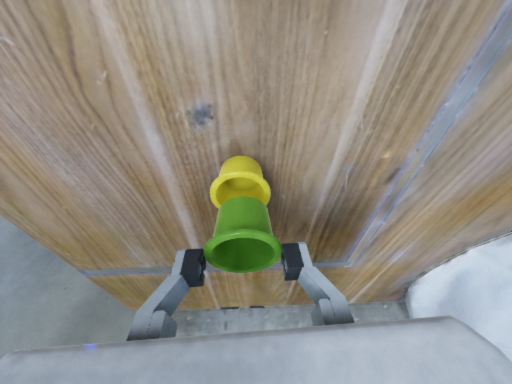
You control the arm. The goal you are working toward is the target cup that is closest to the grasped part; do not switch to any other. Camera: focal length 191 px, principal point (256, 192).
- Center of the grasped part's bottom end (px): (243, 213)
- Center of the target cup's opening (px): (240, 196)
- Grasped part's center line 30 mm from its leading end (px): (243, 247)
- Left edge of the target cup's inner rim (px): (215, 196)
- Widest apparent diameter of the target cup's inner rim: 49 px
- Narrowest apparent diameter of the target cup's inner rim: 35 px
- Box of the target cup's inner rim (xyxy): [215, 177, 265, 212]
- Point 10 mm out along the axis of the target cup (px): (240, 204)
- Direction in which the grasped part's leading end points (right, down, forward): [-0.05, -0.68, 0.73]
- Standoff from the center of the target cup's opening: 25.0 mm
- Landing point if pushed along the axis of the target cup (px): (243, 192)
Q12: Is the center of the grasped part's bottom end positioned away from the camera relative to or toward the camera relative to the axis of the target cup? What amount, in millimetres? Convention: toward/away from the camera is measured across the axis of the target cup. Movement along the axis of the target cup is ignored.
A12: Toward, 5.7 mm
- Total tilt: 1°
